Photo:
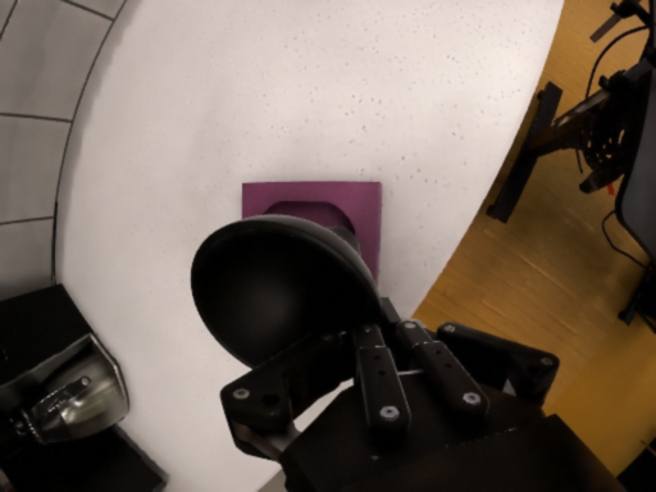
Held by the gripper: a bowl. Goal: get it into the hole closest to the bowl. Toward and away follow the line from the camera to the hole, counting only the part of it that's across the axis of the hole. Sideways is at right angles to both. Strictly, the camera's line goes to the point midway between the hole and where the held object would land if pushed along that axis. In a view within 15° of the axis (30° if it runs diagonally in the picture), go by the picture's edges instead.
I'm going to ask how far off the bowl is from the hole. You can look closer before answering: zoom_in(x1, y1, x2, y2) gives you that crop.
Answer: zoom_in(220, 140, 430, 350)
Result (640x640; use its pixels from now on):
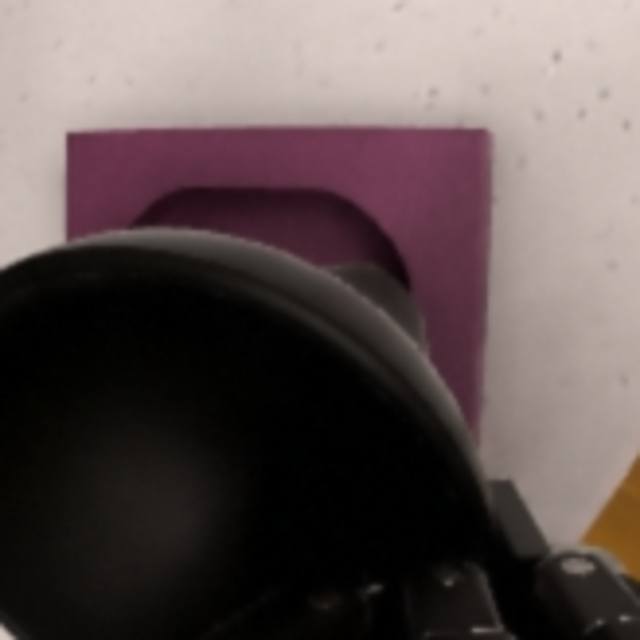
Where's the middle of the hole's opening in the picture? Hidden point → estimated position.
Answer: (249, 349)
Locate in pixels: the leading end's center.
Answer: (269, 389)
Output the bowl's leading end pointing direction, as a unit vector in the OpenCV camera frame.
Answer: [0.25, -0.43, 0.87]
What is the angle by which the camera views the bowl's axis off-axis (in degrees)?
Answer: 36
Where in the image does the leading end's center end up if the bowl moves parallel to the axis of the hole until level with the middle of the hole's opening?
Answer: (284, 379)
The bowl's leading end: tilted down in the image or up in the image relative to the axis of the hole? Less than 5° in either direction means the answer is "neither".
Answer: Up
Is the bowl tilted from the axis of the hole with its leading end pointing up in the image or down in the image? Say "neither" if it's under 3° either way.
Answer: Up
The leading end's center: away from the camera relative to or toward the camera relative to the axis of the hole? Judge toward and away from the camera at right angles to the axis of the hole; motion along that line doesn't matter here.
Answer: Toward
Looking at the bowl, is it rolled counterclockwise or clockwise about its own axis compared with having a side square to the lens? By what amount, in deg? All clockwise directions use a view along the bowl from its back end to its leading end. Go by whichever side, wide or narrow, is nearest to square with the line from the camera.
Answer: 27° counterclockwise
